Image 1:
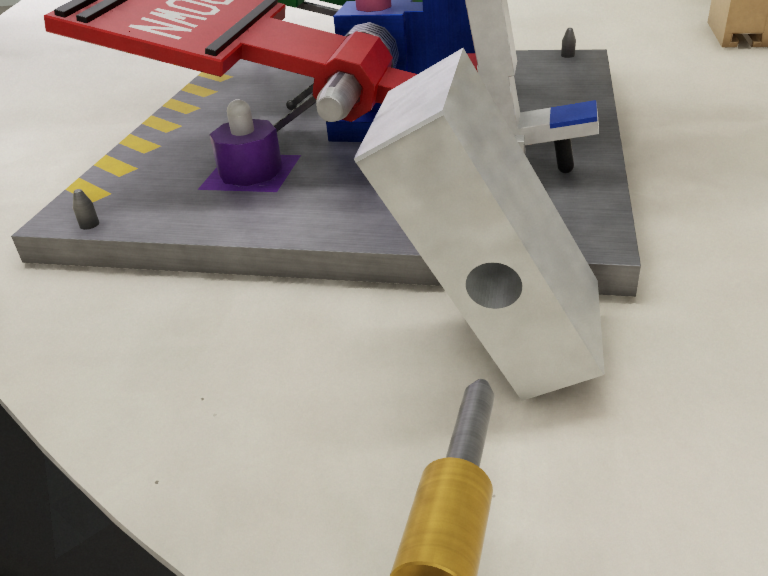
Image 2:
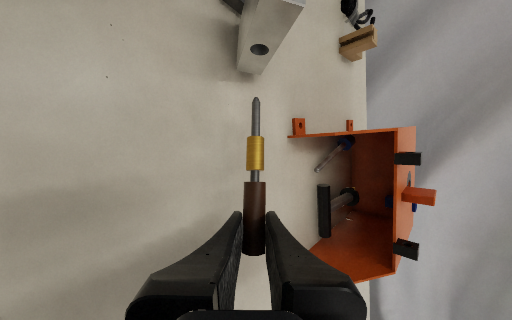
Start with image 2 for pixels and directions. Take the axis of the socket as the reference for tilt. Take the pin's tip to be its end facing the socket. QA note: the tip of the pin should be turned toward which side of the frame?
Right

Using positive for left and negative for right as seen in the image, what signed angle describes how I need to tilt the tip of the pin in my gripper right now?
-3°

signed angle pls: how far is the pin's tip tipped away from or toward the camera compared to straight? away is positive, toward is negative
+8°
